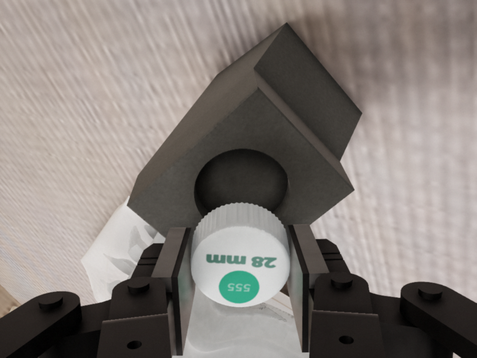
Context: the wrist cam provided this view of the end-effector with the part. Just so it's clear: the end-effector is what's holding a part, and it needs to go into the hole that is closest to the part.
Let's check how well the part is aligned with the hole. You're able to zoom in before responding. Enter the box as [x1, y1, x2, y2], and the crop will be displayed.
[120, 90, 350, 320]
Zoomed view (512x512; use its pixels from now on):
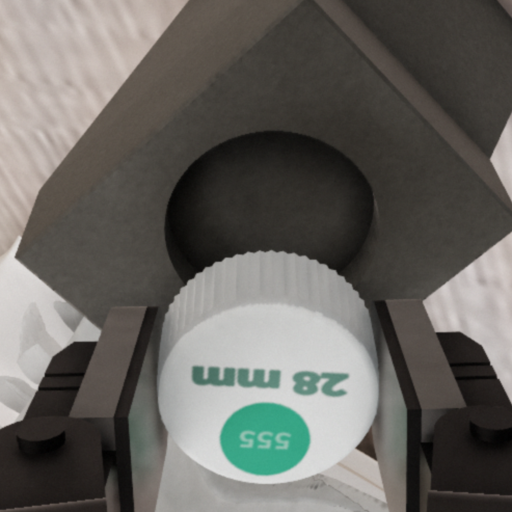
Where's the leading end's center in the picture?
(267, 343)
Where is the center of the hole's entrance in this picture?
(272, 231)
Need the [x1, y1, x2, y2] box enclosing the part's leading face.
[160, 249, 373, 430]
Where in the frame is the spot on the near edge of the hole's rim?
(266, 131)
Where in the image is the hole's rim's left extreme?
(164, 237)
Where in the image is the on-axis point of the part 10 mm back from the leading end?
(268, 383)
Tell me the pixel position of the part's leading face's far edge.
(272, 430)
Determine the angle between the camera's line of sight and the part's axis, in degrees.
33
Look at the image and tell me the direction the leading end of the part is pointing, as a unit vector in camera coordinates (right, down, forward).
[-0.01, -0.43, 0.90]
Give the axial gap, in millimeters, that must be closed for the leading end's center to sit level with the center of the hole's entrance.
13.4 mm
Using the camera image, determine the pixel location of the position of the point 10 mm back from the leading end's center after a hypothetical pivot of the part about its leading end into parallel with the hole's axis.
(269, 383)
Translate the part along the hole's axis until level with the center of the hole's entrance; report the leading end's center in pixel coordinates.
(265, 296)
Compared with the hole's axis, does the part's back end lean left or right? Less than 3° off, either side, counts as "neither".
neither
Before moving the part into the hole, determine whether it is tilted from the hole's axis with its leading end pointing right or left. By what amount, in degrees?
1° right
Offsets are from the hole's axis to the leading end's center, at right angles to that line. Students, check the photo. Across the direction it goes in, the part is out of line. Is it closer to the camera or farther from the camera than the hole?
Farther
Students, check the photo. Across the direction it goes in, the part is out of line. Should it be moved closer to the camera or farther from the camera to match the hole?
Closer
